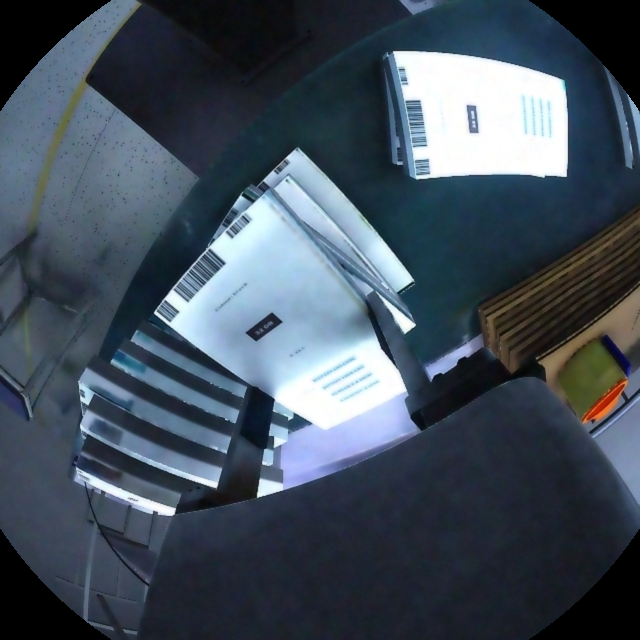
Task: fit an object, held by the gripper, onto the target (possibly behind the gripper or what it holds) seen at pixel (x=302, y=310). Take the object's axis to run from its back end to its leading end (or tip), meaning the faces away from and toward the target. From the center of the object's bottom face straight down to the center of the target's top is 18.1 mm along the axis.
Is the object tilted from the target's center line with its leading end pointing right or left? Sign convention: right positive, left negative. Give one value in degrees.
-1

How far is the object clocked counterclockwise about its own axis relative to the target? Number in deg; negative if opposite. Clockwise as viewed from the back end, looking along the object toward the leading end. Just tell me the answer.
-11

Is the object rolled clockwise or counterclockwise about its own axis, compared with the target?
Clockwise

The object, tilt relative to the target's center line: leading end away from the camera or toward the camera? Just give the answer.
Away

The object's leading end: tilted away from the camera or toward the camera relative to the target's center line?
Away

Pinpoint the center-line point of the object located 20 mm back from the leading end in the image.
[304, 349]

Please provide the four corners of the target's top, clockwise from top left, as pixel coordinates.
[242, 190], [416, 325], [339, 382], [179, 296]

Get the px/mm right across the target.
1.5

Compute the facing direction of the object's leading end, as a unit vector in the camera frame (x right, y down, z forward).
[-0.06, -0.59, 0.80]

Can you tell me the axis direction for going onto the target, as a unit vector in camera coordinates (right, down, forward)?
[-0.05, -0.64, 0.77]

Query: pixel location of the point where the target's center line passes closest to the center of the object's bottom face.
[302, 328]

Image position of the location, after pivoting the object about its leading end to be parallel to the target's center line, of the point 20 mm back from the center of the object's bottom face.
[303, 351]

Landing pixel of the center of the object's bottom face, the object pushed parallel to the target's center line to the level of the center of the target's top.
[303, 310]
